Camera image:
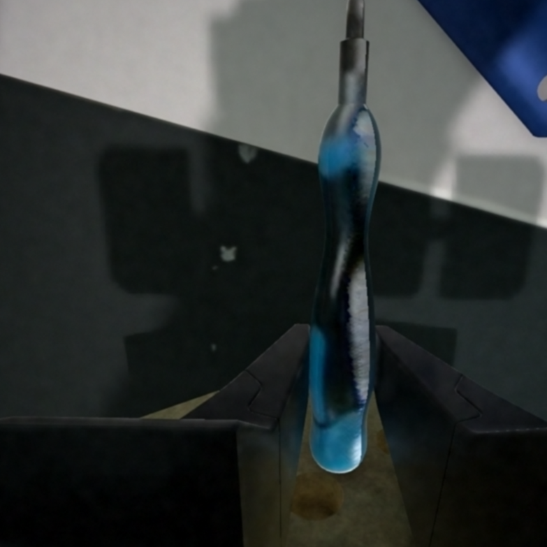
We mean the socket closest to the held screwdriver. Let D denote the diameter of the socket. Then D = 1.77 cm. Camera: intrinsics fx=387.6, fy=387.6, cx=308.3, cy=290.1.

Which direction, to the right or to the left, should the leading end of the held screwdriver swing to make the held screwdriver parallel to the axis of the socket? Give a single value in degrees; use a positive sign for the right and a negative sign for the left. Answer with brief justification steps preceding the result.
Leading end at (337, 457)
50 mm back along its center line: (344, 307)
If it were straight, that would be at (341, 302)
The difference has a component of 2.5 px to the right
At about 3.79 px/mm, that's 2.5 / 3.79 = 0.7 mm
Its rear end leans asin(0.7 / 50) = 1° that way, so its leading end points to the left
Answer: 1
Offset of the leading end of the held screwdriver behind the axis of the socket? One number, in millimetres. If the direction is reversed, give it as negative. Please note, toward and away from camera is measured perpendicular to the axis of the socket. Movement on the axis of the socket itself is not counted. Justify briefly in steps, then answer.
Leading end at (337, 457), socket at (313, 494)
Gap along the axis ≈ 7.2 mm
Pushed straight in, it lands at (336, 477)
Its miss has a component of 17.7 px away from the viewer
Scale that way ≈ 2.52 px/mm
Offset = 17.7 / 2.52 = 7.0 mm
Answer: 7.0
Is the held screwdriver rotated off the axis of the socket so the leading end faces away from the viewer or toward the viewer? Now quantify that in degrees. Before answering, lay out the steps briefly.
Leading end at (337, 457)
50 mm back along its center line: (344, 307)
If it were straight, that would be at (341, 302)
The difference has a component of 4.5 px toward the viewer
At about 1.21 px/mm, that's 4.5 / 1.21 = 3.7 mm
Its rear end leans asin(3.7 / 50) = 4° that way, so its leading end points away from the viewer
Answer: away, 4°
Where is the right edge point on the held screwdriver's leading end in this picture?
(360, 459)
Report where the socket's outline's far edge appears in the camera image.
(315, 471)
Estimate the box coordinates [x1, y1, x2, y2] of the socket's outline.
[283, 471, 344, 519]
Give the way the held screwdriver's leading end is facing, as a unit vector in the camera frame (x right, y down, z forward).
[-0.01, 0.93, 0.36]
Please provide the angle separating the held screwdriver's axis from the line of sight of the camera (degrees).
46°
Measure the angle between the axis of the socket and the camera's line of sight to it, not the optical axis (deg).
46°
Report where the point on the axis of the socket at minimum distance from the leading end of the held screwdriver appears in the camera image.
(314, 473)
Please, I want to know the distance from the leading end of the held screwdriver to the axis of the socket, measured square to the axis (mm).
9.8 mm
